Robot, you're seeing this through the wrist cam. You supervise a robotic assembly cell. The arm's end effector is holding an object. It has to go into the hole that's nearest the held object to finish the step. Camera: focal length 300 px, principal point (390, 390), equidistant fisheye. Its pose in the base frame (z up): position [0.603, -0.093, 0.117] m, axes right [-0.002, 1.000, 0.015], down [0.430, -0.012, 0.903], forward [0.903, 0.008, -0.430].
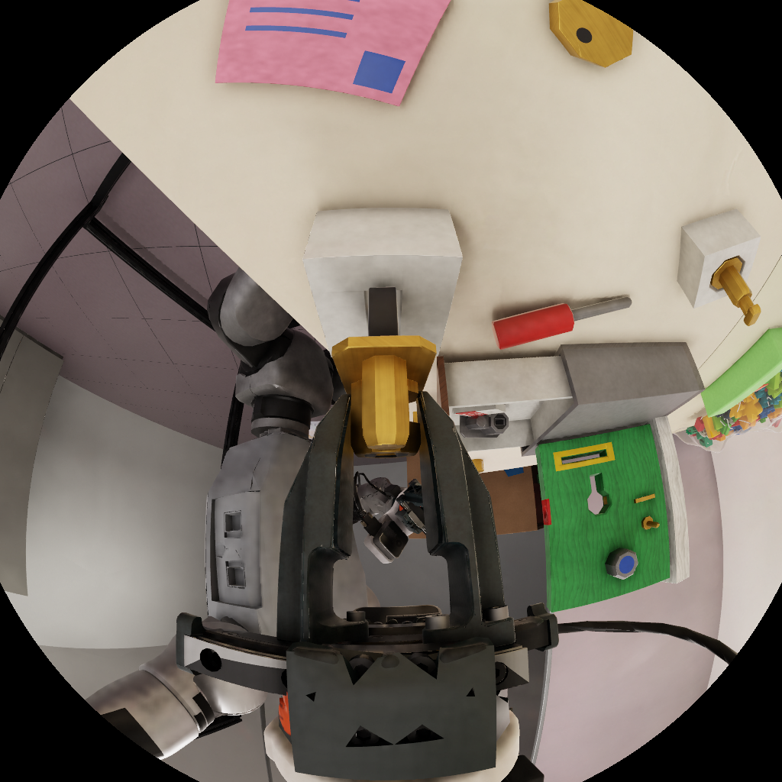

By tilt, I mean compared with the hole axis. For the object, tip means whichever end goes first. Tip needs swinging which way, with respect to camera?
Away from the camera.

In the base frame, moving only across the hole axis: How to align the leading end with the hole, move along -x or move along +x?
+x

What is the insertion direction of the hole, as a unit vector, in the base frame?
[0.00, 0.00, -1.00]

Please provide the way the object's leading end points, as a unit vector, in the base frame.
[-0.12, -0.02, -0.99]

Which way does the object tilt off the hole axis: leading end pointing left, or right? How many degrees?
1.0° left

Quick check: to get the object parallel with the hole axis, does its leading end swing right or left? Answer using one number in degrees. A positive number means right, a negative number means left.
1.0

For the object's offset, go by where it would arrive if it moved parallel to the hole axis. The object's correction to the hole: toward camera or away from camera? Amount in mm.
Away from camera, 10 mm.

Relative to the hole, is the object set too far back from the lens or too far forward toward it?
Too far forward toward the lens, 10 mm.

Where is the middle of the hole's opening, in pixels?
(383, 315)

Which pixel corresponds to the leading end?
(382, 305)

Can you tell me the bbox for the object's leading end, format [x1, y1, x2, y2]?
[368, 285, 396, 323]

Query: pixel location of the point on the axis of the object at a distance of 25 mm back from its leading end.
(383, 364)

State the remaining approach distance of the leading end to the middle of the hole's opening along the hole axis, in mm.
4 mm

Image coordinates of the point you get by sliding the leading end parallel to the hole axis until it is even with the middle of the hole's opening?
(382, 299)

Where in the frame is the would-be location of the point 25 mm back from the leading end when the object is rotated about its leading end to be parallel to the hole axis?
(382, 360)

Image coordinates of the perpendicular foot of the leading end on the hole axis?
(383, 322)

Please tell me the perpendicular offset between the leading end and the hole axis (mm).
10
